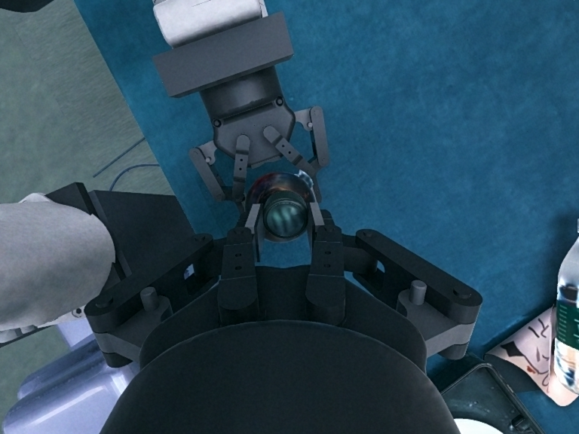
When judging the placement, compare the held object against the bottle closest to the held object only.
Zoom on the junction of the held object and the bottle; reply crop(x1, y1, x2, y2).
crop(230, 160, 330, 260)
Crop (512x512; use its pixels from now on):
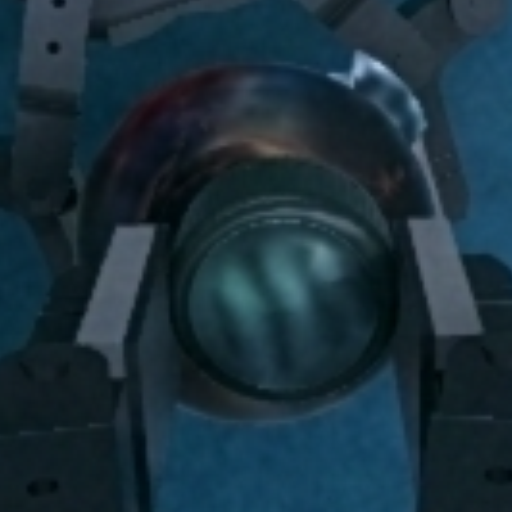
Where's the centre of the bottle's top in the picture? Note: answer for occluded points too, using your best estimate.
(241, 250)
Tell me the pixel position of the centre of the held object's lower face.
(284, 255)
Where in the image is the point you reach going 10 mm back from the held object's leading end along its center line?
(284, 287)
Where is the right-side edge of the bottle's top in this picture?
(330, 250)
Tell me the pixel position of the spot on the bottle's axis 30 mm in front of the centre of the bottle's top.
(229, 255)
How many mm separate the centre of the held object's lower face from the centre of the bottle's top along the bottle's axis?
Hard to tell when looking along the axis: probably 2 to 23 mm. A look from the side would help.
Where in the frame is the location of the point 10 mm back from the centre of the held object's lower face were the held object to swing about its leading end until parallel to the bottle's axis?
(282, 257)
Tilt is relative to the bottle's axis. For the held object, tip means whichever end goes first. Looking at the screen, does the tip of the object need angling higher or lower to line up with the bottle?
Lower
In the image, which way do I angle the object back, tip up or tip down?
Tip down
